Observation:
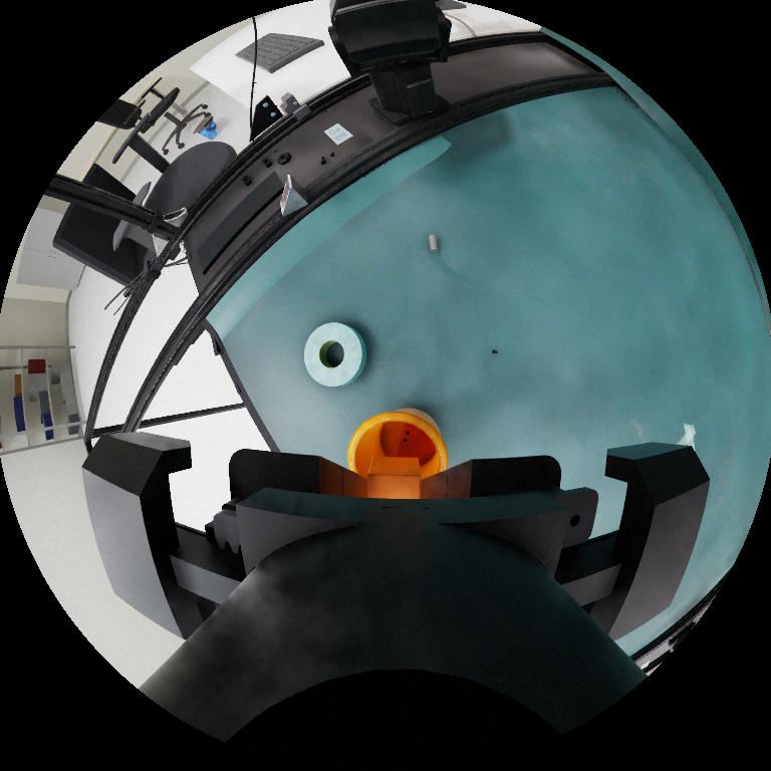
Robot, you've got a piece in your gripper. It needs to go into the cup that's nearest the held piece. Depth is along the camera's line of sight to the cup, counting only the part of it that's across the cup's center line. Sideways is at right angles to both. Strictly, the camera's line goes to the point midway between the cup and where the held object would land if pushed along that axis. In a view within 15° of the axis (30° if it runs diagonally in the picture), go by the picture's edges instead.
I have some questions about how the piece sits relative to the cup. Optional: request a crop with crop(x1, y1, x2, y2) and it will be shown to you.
crop(300, 360, 480, 540)
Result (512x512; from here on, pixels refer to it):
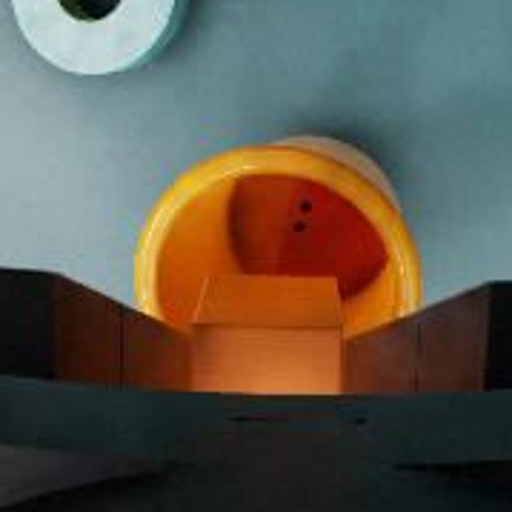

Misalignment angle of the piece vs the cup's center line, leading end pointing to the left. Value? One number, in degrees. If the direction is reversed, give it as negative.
9

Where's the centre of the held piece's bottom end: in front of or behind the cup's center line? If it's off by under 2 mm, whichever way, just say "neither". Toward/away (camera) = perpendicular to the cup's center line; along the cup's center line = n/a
Behind

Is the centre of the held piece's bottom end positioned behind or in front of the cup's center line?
Behind

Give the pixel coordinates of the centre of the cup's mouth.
(272, 293)

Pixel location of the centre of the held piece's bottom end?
(270, 332)

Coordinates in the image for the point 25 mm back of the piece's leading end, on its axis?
(266, 391)

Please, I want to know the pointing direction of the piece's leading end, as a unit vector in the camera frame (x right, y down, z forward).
[0.06, -0.09, 0.99]

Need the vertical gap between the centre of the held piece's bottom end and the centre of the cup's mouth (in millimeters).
2 mm

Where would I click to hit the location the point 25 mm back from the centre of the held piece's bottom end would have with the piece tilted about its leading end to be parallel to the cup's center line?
(242, 386)

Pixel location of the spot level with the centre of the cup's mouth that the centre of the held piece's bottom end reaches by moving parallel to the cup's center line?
(272, 328)

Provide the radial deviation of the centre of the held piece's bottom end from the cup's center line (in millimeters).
8 mm
